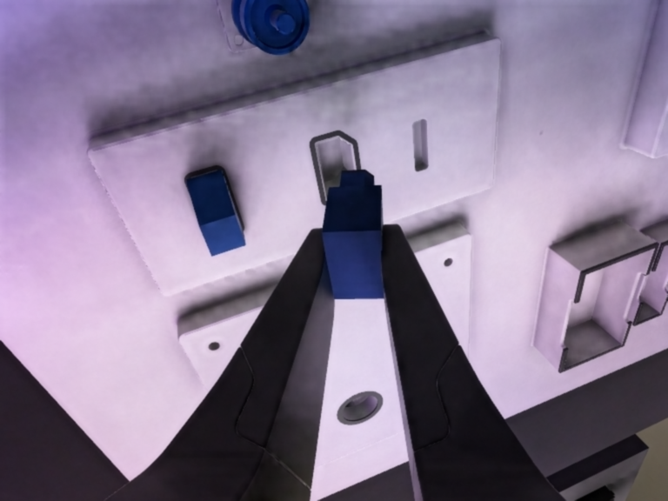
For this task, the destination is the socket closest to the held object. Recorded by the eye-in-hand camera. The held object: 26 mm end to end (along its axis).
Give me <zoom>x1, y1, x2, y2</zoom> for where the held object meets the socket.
<zoom>290, 110, 510, 330</zoom>
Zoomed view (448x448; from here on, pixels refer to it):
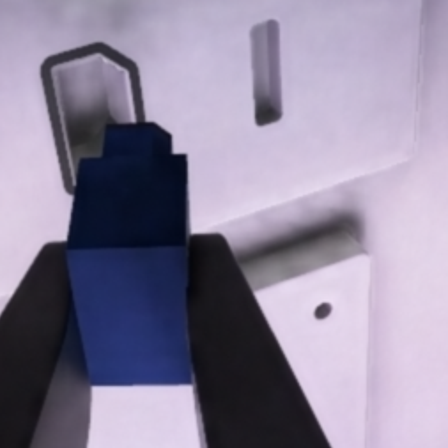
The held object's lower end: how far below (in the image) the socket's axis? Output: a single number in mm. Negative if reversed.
-0.2
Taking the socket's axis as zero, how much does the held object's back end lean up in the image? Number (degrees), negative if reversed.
-9
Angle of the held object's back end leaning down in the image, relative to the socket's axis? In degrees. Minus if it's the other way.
9
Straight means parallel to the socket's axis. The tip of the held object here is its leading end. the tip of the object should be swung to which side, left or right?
left
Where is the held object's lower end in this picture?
[143, 177]
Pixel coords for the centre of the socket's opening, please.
[98, 120]
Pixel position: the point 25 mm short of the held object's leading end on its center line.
[133, 315]
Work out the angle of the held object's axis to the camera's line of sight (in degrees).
37°
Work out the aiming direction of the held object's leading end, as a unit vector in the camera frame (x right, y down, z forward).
[0.08, -0.69, 0.72]
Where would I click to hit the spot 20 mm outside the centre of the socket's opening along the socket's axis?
[149, 180]
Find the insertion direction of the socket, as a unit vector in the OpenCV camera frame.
[-0.32, -0.53, 0.79]
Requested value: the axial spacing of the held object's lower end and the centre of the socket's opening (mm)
19.4 mm
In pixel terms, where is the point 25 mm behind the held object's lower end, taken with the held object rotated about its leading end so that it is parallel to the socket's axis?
[228, 279]
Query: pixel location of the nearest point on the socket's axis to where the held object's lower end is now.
[147, 178]
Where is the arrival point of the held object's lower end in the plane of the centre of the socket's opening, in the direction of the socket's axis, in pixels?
[94, 119]
